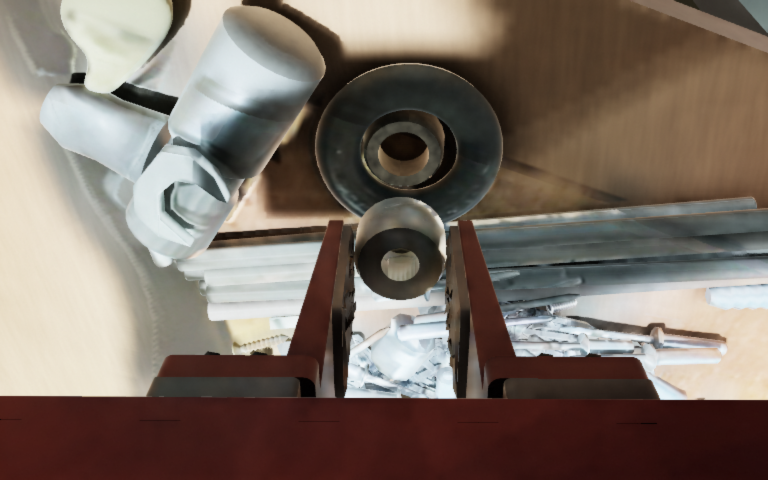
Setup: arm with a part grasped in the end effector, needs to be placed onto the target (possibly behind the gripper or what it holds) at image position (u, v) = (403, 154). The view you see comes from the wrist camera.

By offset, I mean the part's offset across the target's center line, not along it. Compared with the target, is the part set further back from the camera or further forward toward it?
Further back

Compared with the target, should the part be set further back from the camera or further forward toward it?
Further forward

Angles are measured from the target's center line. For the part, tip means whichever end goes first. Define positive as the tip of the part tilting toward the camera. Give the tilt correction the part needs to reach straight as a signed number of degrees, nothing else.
7

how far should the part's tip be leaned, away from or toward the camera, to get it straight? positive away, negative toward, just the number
-7°
